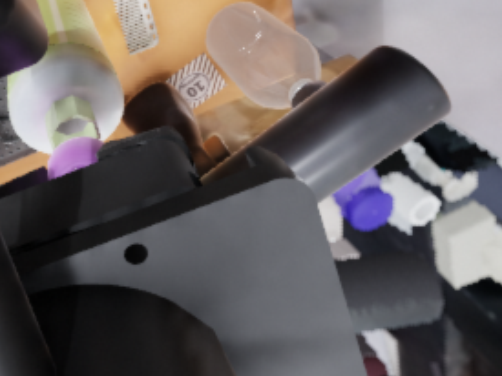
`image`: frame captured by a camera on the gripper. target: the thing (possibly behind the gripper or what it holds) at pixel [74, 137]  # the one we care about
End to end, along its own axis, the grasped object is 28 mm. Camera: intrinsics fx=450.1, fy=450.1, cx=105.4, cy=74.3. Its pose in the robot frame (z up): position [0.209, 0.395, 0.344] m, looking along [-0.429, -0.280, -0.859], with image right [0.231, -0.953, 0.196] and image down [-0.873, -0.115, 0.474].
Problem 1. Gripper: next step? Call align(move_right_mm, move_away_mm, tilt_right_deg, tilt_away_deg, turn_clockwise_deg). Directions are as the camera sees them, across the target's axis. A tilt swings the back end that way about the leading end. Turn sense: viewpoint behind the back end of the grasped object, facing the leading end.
align(-0.2, -8.8, 1, 0, 0)
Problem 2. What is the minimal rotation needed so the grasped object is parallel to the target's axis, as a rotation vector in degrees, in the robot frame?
[1, 1, 0]
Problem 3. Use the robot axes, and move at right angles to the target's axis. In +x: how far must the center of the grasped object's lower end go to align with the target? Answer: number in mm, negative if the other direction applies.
+8.1
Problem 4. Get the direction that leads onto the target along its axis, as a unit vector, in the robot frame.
[0.00, 0.00, -1.00]
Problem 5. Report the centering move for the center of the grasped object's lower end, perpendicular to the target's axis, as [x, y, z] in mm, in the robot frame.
[8.1, 3.5, 0.0]
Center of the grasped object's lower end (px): (81, 162)
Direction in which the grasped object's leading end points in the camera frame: [-0.17, -0.48, 0.86]
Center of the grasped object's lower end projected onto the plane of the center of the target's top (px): (78, 153)
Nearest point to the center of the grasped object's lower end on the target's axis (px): (76, 145)
